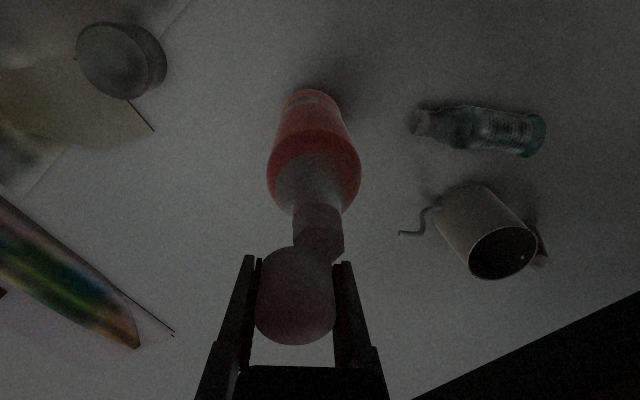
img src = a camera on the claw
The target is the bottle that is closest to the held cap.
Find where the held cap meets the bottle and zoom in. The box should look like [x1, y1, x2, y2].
[200, 170, 380, 350]
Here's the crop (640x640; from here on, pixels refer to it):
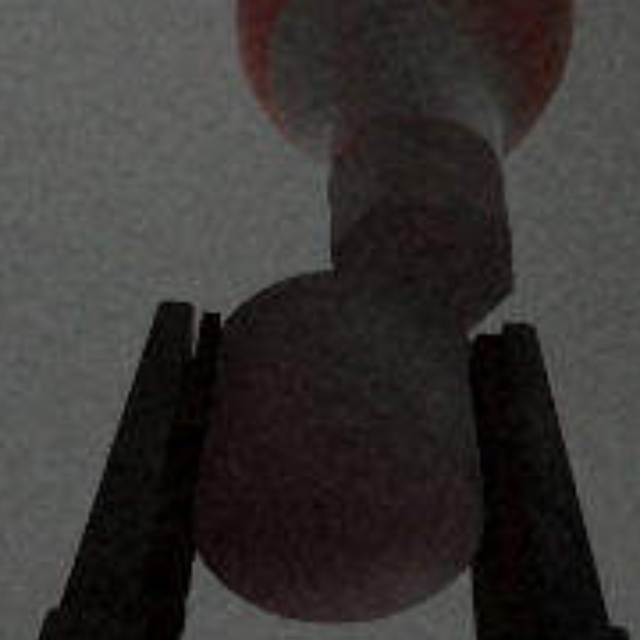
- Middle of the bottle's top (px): (423, 269)
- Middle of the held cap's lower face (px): (342, 377)
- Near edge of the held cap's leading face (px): (336, 269)
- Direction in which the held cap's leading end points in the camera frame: [-0.05, -0.48, 0.87]
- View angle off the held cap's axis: 43 degrees
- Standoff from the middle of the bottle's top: 13.7 mm
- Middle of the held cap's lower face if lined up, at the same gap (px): (429, 342)
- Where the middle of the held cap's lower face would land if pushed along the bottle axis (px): (344, 302)

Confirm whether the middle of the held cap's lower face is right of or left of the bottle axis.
Left

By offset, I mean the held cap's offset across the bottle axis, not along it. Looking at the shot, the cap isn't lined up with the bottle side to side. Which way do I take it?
Right

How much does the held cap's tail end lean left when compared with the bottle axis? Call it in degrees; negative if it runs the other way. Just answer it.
0

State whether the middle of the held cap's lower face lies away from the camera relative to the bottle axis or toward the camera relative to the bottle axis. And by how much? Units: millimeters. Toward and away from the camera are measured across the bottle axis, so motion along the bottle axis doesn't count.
Away, 4.8 mm

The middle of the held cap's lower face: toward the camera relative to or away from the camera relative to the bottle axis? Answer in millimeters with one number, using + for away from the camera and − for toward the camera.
4.8
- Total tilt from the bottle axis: 0 degrees
